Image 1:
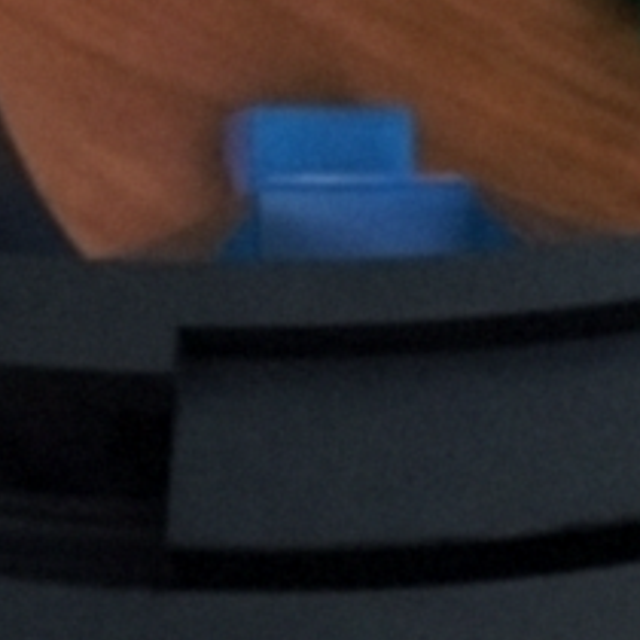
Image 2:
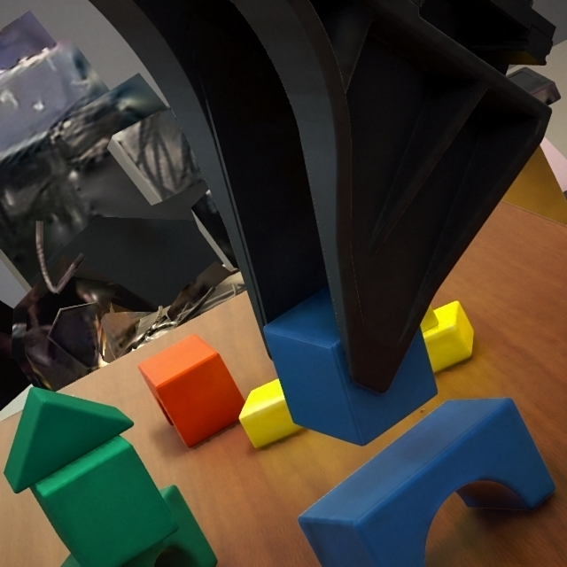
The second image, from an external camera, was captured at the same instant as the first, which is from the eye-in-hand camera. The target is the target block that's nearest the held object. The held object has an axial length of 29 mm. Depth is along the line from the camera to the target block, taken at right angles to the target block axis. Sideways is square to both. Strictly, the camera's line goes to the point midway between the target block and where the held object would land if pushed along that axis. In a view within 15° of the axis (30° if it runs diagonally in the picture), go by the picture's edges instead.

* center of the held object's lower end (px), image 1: (363, 263)
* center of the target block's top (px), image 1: (336, 279)
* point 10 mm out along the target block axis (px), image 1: (352, 284)
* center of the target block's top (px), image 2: (404, 456)
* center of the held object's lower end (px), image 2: (365, 409)
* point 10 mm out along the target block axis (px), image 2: (387, 423)
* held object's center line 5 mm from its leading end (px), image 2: (360, 392)
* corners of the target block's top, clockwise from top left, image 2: (293, 518), (446, 397), (513, 394), (355, 522)
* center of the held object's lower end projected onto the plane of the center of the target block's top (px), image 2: (394, 464)
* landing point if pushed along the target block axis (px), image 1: (335, 256)

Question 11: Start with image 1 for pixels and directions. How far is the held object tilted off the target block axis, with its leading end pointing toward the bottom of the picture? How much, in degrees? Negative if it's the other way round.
-7

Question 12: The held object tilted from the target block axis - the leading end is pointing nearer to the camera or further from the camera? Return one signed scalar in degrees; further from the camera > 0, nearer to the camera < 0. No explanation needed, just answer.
14

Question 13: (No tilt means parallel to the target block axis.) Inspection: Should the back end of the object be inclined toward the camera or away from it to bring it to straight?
The back end should be inclined 14° away from the camera.
